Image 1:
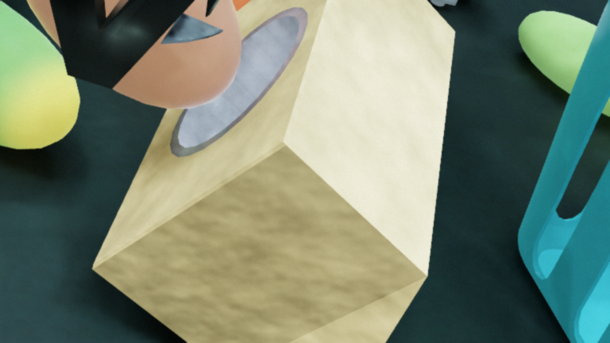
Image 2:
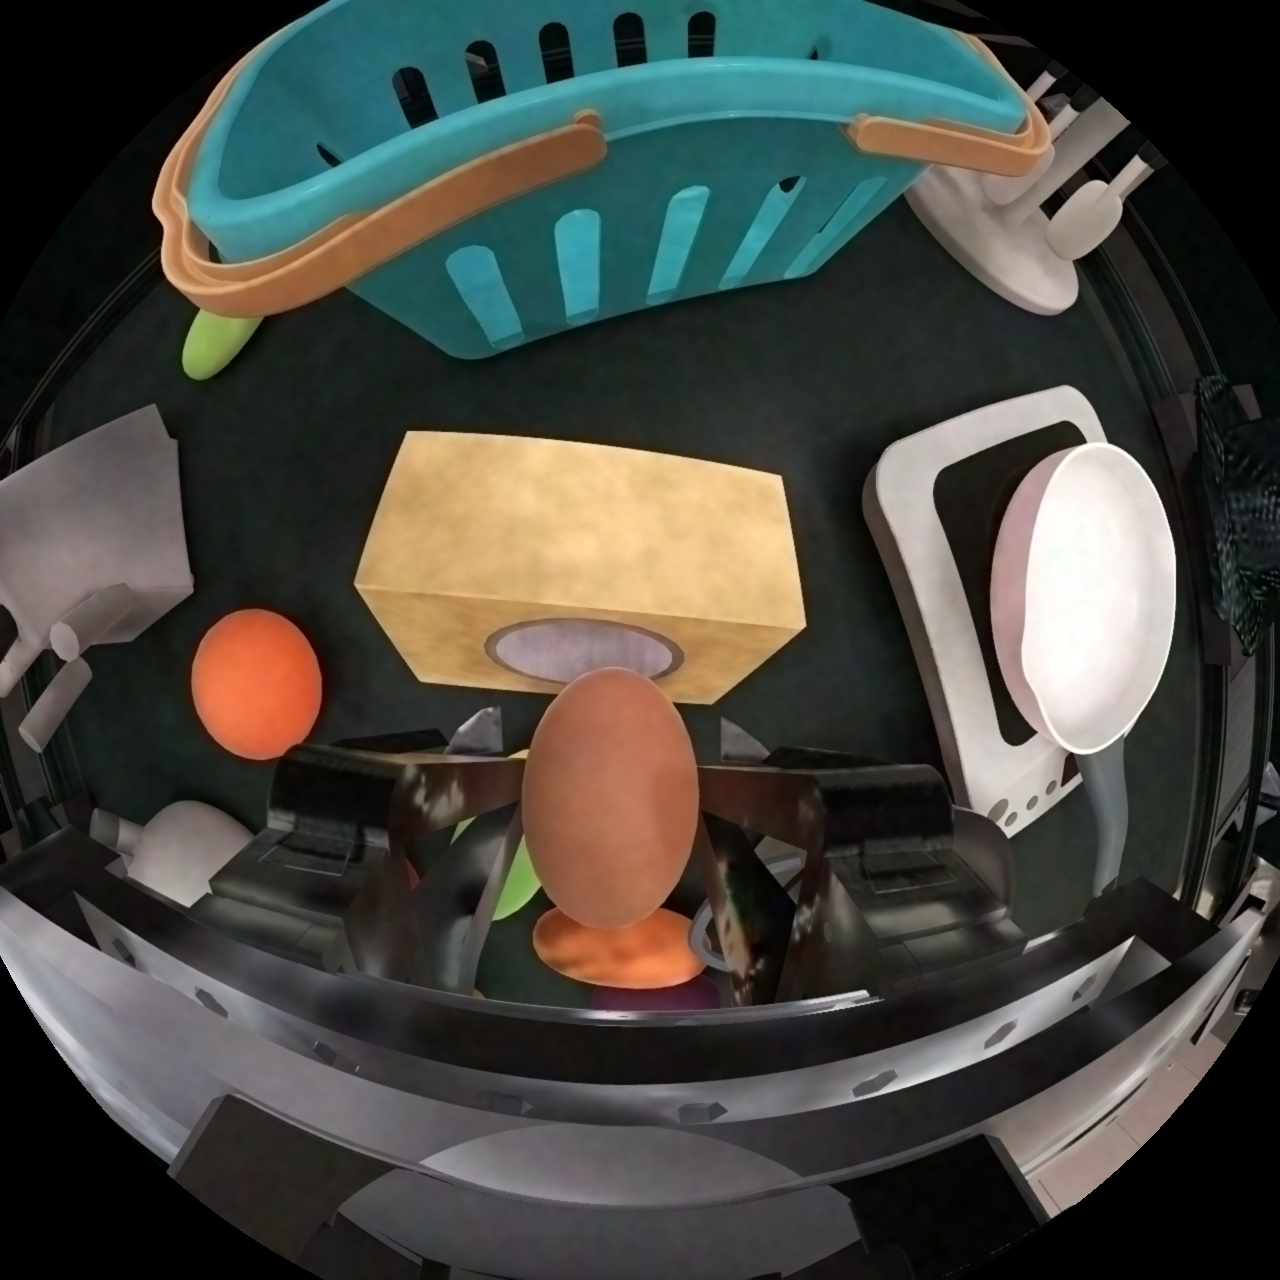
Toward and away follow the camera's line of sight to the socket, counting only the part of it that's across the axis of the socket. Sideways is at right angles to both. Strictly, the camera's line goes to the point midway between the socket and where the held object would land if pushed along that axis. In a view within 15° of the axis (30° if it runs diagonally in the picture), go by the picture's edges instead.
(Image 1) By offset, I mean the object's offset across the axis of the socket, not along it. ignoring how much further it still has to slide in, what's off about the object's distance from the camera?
it's too close
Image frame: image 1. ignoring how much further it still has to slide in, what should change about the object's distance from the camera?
make it farther
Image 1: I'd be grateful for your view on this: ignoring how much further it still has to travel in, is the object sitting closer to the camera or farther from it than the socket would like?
closer
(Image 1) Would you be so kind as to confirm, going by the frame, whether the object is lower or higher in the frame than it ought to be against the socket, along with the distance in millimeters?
Lower, 4.3 mm
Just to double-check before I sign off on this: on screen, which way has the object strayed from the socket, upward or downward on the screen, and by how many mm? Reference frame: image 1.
Downward, 4.3 mm
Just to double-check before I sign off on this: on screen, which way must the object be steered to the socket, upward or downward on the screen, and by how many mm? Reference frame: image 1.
Upward, 4.3 mm
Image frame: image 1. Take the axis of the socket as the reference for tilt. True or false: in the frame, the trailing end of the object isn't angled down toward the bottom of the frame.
True
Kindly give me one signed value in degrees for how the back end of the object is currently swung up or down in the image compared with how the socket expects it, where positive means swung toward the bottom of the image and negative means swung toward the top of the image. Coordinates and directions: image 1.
-3°
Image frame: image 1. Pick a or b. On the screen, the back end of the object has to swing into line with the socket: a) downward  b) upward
a
